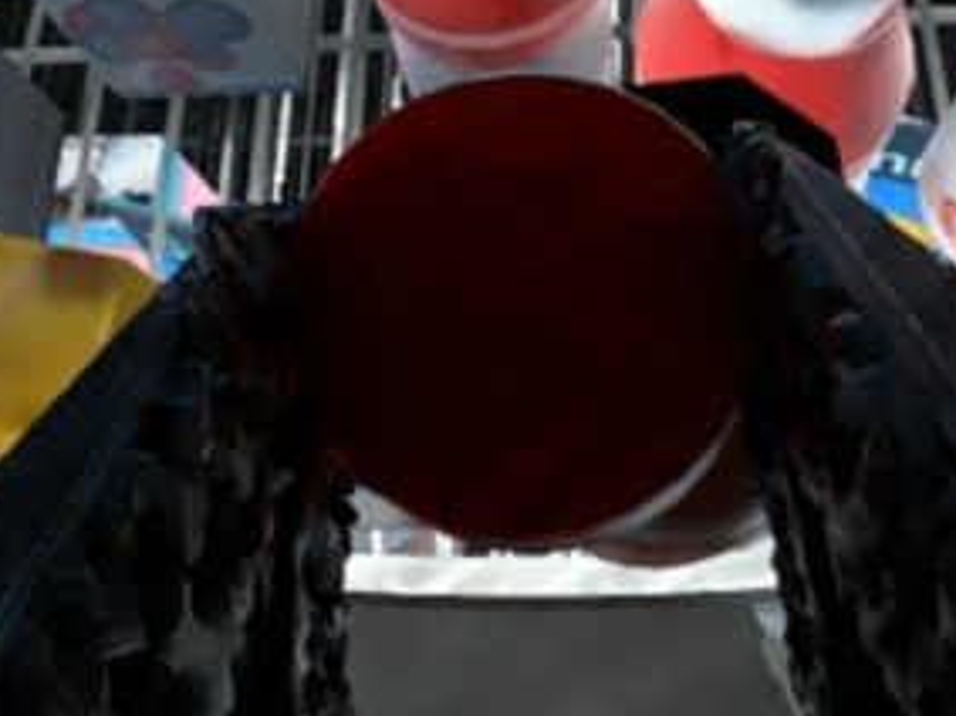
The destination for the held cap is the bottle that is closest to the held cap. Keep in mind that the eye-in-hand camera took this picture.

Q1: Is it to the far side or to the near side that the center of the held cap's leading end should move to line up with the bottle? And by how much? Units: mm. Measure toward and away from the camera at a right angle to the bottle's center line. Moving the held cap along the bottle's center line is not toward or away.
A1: 11.6 mm to the far side
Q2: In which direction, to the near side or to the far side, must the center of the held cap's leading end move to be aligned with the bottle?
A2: far side
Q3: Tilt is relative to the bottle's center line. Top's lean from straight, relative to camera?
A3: 3° toward the camera.
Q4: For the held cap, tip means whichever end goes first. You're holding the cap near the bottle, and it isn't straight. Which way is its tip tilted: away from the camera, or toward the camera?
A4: away
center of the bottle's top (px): (702, 207)
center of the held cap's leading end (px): (535, 339)
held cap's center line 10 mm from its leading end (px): (524, 312)
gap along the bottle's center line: 3.7 mm
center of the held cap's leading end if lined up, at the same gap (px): (706, 190)
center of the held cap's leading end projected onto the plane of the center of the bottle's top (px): (538, 350)
